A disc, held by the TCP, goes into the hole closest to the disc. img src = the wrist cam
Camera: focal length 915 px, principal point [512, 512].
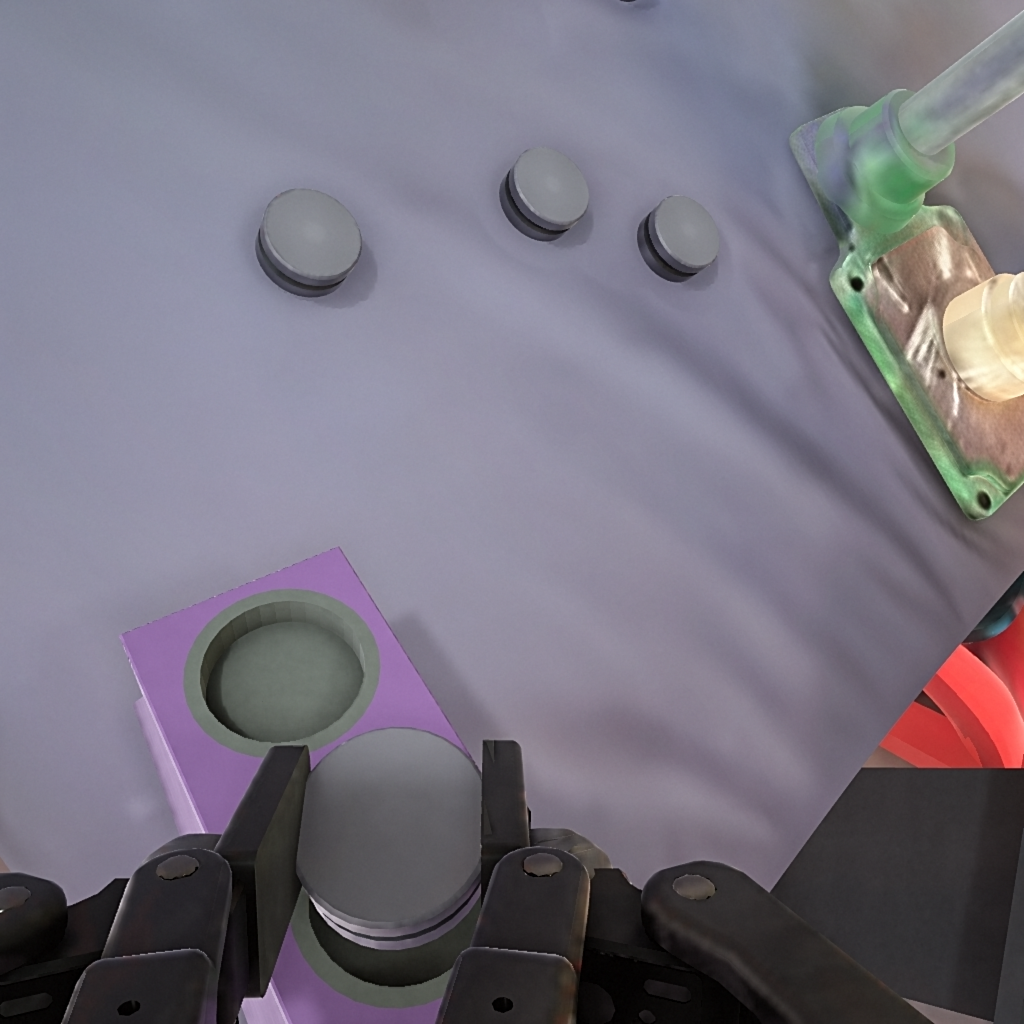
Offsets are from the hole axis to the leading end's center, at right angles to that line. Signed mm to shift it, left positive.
-1 mm
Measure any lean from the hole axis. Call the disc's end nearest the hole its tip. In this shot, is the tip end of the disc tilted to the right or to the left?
It's tilted to the right.
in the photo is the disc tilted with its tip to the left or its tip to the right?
right
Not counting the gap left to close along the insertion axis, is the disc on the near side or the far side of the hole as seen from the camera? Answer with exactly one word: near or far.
near
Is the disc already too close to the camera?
Yes
